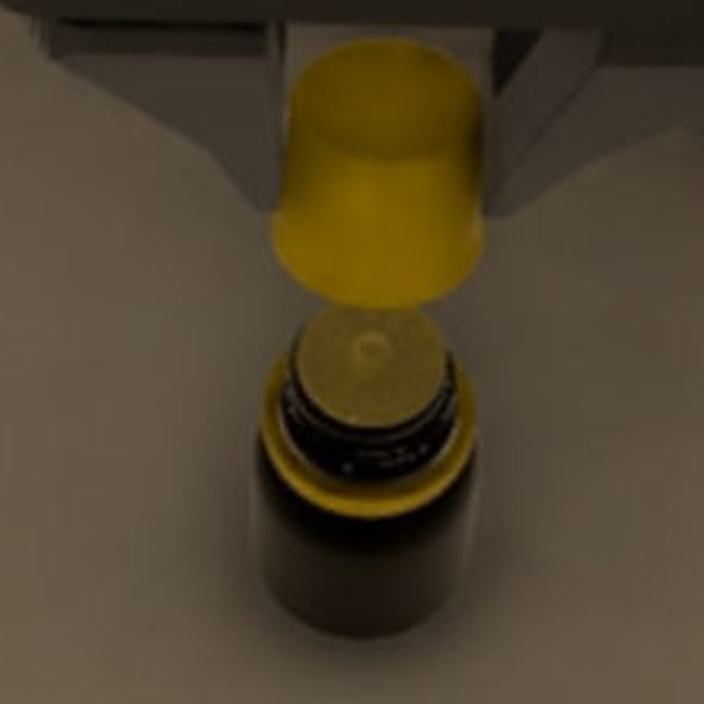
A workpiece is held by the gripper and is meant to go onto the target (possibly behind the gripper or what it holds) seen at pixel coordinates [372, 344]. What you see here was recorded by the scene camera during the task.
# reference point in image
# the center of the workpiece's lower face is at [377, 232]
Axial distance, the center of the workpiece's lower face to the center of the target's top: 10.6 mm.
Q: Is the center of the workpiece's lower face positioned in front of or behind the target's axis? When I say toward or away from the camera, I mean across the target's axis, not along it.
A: Behind
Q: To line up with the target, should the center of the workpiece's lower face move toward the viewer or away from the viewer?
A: Toward
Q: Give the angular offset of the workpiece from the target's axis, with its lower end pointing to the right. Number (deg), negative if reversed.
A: -1
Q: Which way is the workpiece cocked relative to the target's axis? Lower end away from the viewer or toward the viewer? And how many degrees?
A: Toward, 14°
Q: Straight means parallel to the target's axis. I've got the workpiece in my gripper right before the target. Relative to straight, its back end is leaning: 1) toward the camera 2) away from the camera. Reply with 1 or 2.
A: 2
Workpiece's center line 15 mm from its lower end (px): [385, 127]
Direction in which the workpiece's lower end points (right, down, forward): [0.02, 0.69, 0.72]
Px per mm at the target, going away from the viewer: 8.4
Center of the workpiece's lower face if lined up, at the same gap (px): [375, 295]
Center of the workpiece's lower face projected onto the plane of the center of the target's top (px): [374, 282]
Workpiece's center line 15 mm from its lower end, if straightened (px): [382, 157]
